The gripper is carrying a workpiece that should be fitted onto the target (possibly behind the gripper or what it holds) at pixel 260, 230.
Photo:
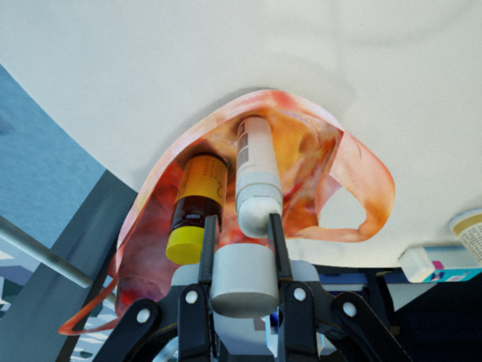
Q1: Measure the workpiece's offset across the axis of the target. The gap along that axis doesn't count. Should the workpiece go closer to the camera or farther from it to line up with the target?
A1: Farther
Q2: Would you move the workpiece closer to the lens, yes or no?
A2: No
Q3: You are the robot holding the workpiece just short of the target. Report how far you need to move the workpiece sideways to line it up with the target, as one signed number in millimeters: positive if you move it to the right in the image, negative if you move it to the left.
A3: +10 mm
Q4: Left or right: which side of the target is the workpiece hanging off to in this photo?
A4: left
